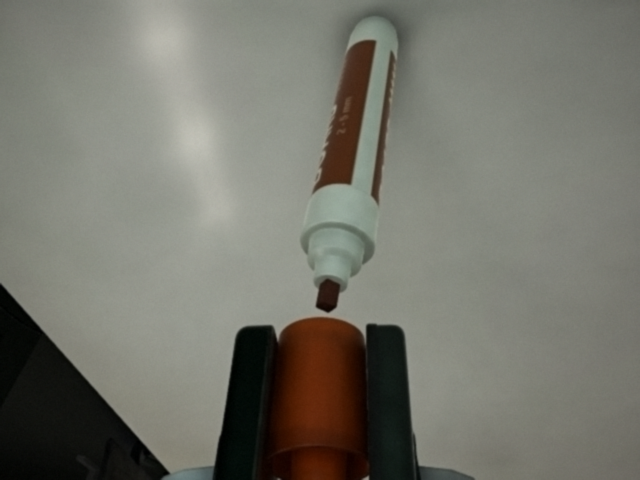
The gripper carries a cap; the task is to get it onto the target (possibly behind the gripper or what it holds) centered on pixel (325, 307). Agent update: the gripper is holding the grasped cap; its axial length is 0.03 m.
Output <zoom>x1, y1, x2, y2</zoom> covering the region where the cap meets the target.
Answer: <zoom>210, 230, 460, 480</zoom>
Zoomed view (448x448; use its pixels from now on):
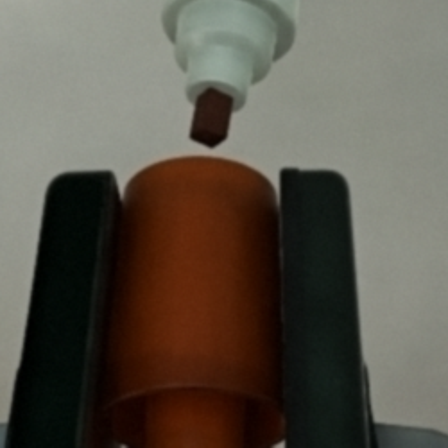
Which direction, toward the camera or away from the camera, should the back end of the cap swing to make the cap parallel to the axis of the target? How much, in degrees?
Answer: Away, 4°
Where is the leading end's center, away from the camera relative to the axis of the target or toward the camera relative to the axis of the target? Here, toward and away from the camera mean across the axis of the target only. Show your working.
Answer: Leading end at [200, 198], target at [207, 139]
Gap along the axis ≈ 7.0 mm
Pushed straight on, it lands at [209, 147]
Its miss has a component of 8.3 px away from the camera
Scale that way ≈ 4.34 px/mm
Offset = 8.3 / 4.34 = 1.9 mm
So: Away
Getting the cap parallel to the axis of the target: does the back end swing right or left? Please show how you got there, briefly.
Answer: Leading end at [200, 198]
20 mm back along its center line: [196, 368]
If it were straight, that would be at [169, 370]
The difference has a component of 25.7 px right
At about 9.74 px/mm, that's 25.7 / 9.74 = 2.6 mm
Its back end leans asin(2.6 / 20) = 7° that way, so its leading end points left
So: Left
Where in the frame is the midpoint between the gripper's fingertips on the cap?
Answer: [201, 210]
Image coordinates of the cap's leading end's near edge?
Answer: [207, 154]
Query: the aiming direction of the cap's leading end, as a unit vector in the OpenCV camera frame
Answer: [0.02, -0.73, 0.68]
